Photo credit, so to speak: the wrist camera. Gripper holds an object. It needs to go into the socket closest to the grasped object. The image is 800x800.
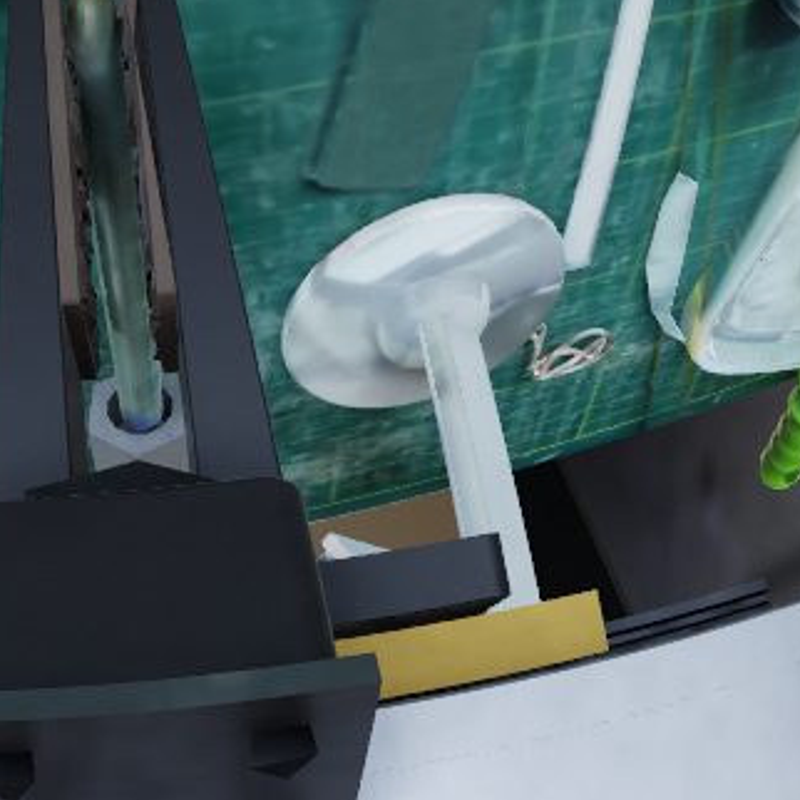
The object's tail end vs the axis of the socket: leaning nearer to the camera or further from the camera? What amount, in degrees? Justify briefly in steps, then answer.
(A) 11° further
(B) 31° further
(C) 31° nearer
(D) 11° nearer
If it were straight, the object would be seen about 35° from end-on
It's seen about 24° from end-on
Its tail end leans 35 - 24 = 11° nearer to the camera, so its leading end points further from the camera
=> D
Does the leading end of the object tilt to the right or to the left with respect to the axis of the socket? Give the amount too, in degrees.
0°
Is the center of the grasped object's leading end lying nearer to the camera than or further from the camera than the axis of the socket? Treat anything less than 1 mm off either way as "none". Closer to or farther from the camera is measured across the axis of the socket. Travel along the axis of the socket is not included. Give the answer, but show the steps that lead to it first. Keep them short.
Leading end at (142,412), socket at (139,407)
Gap along the axis ≈ 1.2 mm
Pushed straight in, it lands at (142,415)
Its miss has a component of 8.8 px nearer to the camera
Scale that way ≈ 3.53 px/mm
Offset = 8.8 / 3.53 = 2.5 mm
=> Nearer
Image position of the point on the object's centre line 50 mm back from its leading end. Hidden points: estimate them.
(128,304)
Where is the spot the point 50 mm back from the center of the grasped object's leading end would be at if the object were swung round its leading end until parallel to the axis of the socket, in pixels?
(122,265)
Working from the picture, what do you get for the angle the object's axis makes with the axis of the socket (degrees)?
11°
